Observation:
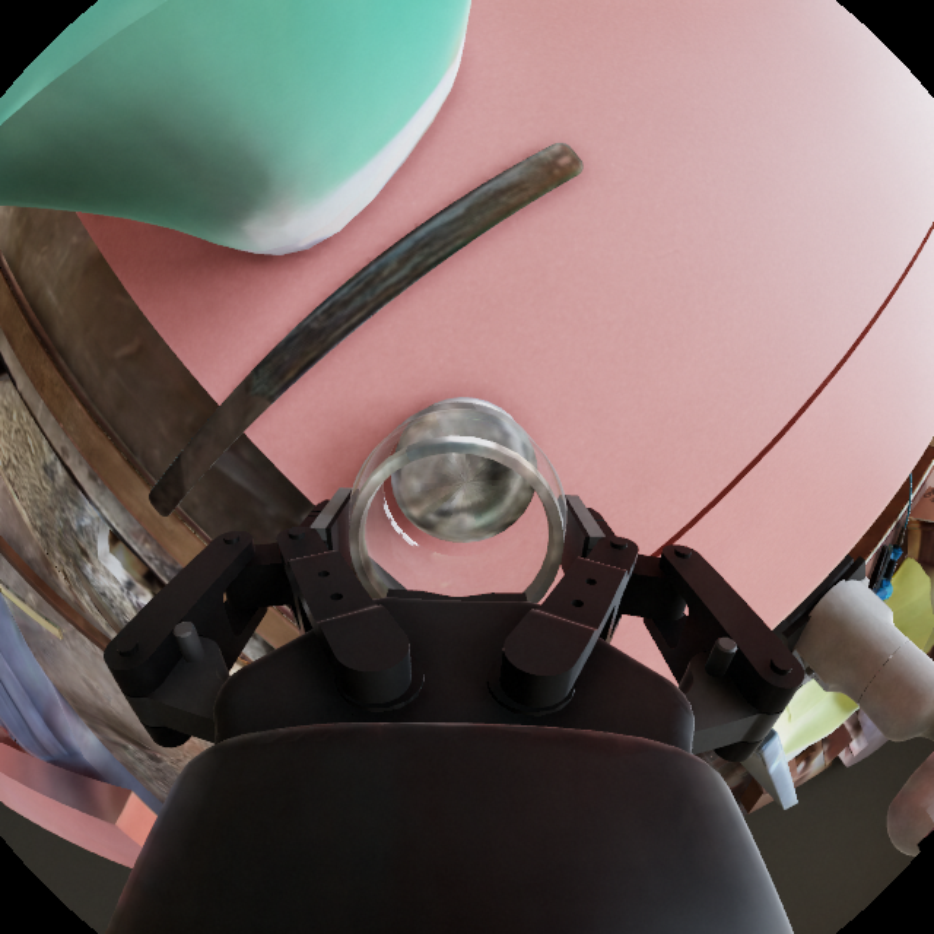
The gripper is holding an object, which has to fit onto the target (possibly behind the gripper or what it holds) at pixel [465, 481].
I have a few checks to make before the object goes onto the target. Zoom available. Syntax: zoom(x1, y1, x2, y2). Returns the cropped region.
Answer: zoom(320, 330, 600, 610)
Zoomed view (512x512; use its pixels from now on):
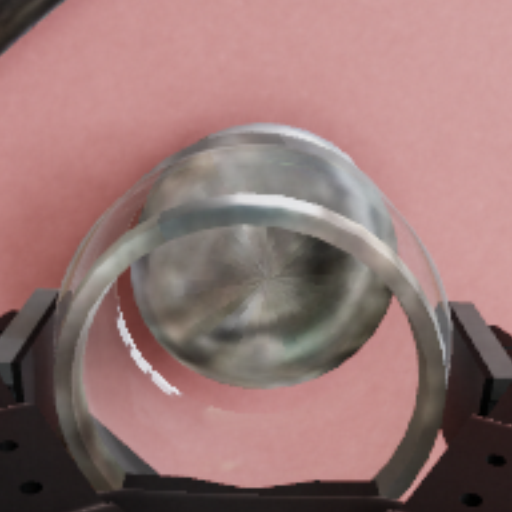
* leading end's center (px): [256, 287]
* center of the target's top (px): [266, 277]
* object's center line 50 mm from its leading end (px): [250, 370]
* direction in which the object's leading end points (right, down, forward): [0.00, -0.25, 0.97]
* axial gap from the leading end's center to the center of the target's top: 6.5 mm
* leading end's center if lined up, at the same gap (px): [268, 287]
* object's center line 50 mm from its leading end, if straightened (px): [269, 390]
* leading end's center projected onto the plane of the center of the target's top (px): [254, 278]
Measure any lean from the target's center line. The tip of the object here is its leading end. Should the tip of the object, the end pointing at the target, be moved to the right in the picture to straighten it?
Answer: No
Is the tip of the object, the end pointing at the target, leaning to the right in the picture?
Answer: Yes
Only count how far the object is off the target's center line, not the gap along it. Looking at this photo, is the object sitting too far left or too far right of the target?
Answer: It's sitting too far left.
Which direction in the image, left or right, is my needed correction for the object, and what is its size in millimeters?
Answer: Right, 2.9 mm
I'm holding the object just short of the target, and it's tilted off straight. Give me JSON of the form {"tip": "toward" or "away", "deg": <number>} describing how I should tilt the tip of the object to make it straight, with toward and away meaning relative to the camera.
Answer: {"tip": "toward", "deg": 5.1}
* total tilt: 6.0°
